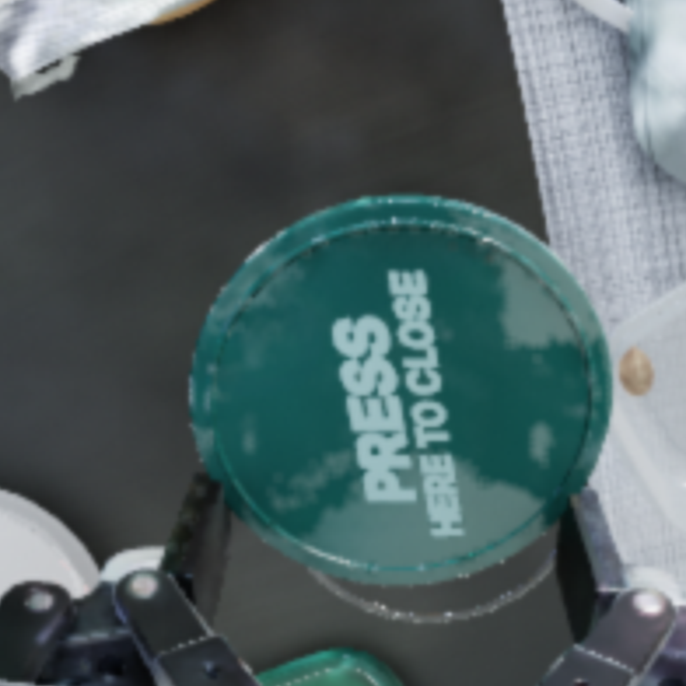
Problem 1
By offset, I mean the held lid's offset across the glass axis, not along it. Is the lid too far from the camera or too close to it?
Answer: Too close to the camera, by 30 mm.

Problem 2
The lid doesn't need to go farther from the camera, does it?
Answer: Yes, it does.

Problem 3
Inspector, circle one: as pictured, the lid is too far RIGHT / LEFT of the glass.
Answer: Left

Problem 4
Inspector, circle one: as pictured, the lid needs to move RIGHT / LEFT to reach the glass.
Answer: Right
